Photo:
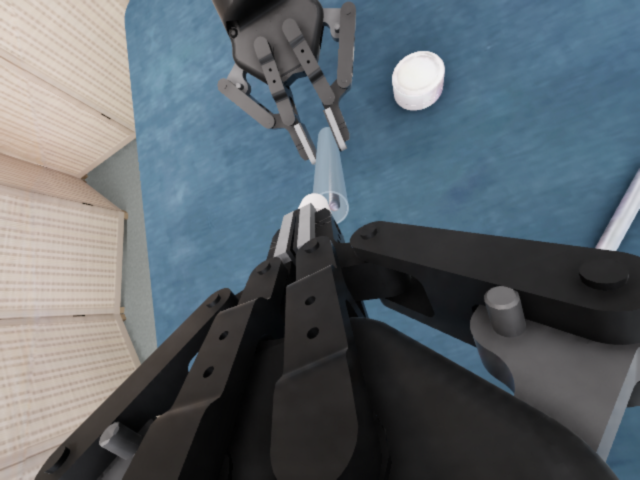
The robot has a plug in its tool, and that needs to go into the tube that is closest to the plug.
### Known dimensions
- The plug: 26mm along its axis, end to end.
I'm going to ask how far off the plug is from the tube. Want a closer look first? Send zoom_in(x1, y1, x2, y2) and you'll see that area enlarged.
zoom_in(270, 130, 380, 240)
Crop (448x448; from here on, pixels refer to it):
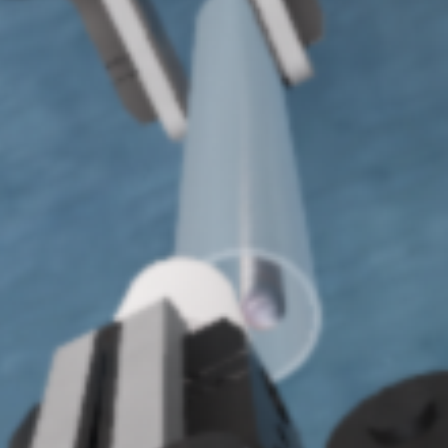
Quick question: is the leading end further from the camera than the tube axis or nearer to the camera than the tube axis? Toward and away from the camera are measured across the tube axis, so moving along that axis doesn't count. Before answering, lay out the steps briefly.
Leading end at (181, 309), tube at (244, 321)
Gap along the axis ≈ 1.7 mm
Pushed straight in, it lands at (182, 304)
Its miss has a component of 16.1 px nearer to the camera
Scale that way ≈ 6.71 px/mm
Offset = 16.1 / 6.71 = 2.4 mm
Answer: nearer
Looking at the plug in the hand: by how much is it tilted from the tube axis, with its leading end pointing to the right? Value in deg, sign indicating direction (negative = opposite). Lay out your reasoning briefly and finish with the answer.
Leading end at (181, 309)
10 mm back along its center line: (179, 340)
If it were straight, that would be at (179, 341)
The difference has a component of 0.0 px to the right
At about 7.82 px/mm, that's 0.0 / 7.82 = 0.0 mm
Its back end leans asin(0.0 / 10) = 0° that way
Answer: 0
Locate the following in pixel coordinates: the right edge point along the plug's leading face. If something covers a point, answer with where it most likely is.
(238, 310)
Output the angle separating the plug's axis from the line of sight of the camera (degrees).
23
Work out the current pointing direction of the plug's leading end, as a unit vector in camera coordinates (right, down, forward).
[0.01, -0.49, 0.87]
